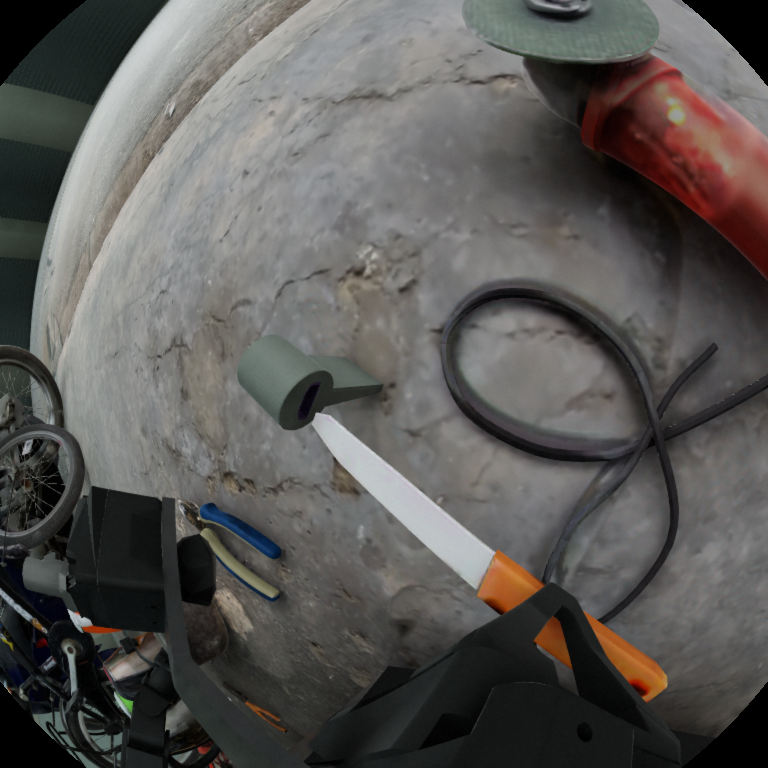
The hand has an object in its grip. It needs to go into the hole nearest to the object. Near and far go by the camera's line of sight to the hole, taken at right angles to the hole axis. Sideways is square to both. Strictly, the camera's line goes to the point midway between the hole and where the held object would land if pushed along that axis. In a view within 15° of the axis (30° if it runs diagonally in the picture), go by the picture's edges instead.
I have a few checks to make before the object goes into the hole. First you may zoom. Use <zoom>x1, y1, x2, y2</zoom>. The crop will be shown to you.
<zoom>270, 350, 400, 480</zoom>
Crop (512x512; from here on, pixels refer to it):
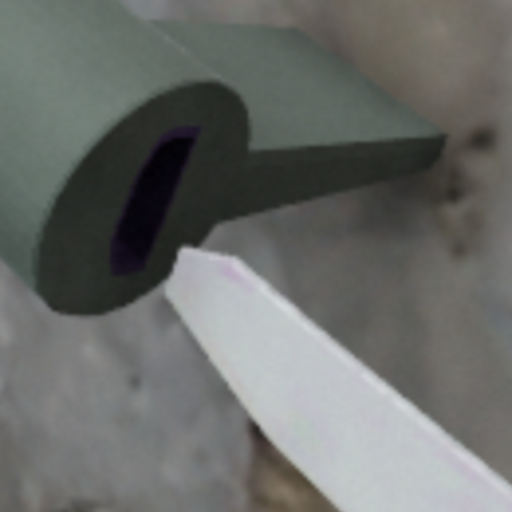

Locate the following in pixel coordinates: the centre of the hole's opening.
[148, 203]

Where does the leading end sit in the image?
[175, 268]

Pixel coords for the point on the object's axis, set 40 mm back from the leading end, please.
[400, 482]

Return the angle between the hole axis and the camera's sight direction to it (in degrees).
59°

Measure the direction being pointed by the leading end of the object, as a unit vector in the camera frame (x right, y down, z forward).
[-0.70, -0.53, 0.48]

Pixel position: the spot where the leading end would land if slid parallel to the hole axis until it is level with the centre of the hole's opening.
[129, 227]

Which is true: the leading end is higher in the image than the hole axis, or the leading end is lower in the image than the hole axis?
Lower

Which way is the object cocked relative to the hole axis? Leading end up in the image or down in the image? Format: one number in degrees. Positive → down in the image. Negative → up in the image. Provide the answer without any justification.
-3

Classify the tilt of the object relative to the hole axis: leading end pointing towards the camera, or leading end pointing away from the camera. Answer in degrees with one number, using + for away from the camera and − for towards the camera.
6

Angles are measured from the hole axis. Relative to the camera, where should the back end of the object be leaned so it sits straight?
Away from the camera
